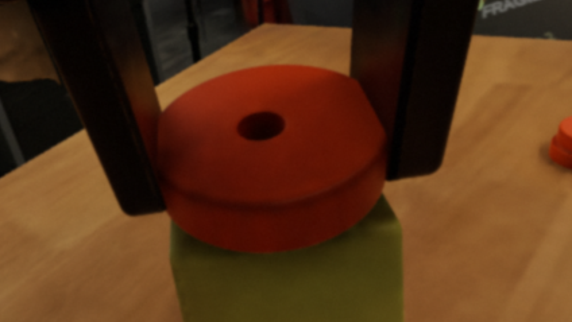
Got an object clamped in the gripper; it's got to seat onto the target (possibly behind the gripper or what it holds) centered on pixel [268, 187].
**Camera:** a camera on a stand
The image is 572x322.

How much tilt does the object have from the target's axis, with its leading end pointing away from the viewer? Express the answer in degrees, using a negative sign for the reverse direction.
8
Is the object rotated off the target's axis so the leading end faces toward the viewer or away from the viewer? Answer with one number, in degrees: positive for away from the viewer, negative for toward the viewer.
8
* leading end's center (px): [265, 172]
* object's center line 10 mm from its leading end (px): [260, 123]
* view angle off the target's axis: 55°
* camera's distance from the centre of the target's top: 8.7 cm
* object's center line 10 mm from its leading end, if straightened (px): [259, 119]
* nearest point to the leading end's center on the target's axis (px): [266, 173]
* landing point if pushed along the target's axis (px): [267, 187]
